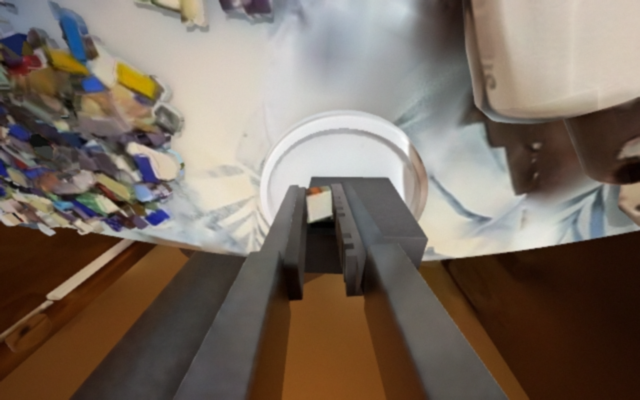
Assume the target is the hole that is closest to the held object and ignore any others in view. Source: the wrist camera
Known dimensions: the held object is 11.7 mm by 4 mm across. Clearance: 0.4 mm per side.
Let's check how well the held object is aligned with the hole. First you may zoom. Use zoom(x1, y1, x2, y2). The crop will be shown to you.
zoom(270, 160, 370, 260)
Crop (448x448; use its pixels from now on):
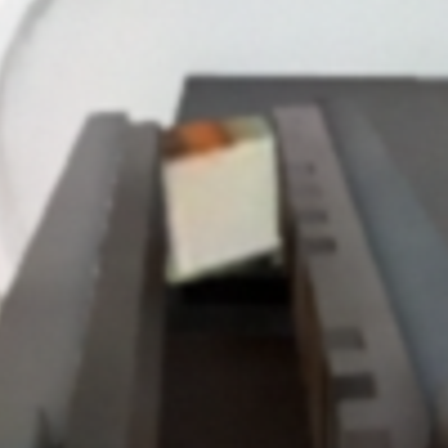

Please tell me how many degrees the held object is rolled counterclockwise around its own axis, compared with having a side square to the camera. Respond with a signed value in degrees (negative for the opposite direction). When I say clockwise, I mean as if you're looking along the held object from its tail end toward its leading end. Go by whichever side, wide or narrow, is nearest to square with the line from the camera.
+16

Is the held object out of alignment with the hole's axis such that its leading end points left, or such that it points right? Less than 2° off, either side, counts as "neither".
neither

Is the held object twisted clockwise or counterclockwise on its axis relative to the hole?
Counterclockwise

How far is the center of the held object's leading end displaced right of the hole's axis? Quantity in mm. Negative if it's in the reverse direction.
-1.7

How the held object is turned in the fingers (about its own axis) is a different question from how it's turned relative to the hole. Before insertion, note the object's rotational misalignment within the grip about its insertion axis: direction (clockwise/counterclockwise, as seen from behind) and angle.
Counterclockwise, 15°

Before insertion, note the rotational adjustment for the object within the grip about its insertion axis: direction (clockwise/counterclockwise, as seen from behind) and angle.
Clockwise, 15°

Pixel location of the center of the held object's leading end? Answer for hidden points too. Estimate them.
[223, 261]

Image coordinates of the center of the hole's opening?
[241, 290]

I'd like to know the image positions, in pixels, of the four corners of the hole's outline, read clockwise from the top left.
[181, 275], [303, 278], [304, 306], [176, 303]

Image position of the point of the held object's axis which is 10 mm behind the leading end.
[223, 171]

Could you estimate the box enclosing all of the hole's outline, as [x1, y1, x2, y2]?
[176, 275, 304, 306]

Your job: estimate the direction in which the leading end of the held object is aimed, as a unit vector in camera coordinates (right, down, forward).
[0.01, 0.88, 0.48]

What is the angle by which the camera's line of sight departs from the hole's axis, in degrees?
54°

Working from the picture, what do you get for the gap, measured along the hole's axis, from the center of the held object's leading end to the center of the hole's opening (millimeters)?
3.7 mm

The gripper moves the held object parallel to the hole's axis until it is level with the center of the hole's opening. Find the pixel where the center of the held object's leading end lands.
[224, 293]

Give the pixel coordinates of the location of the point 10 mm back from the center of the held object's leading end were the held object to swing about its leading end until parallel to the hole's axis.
[222, 170]

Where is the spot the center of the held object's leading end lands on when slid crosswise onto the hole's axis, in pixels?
[241, 259]
